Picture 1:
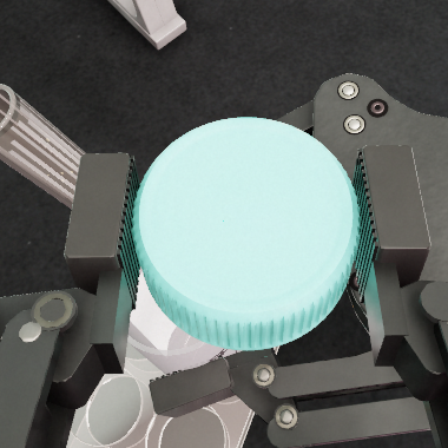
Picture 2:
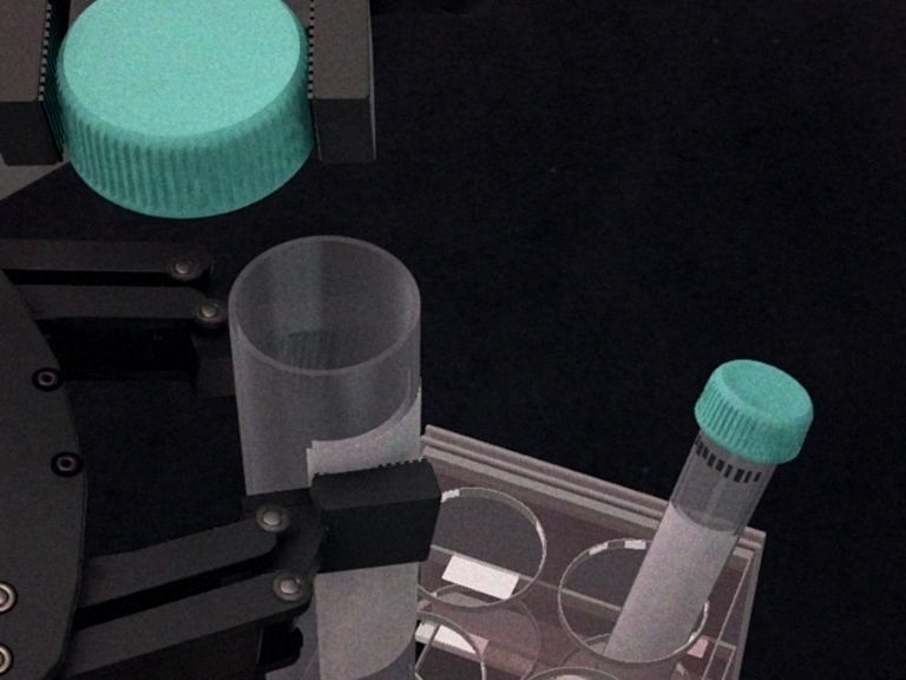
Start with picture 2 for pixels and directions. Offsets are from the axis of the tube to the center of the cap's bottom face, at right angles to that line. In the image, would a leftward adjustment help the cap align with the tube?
No
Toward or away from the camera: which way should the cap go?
Toward the camera
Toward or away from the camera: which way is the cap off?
Away from the camera
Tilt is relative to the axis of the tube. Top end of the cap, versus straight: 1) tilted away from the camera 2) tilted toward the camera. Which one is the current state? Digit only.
2
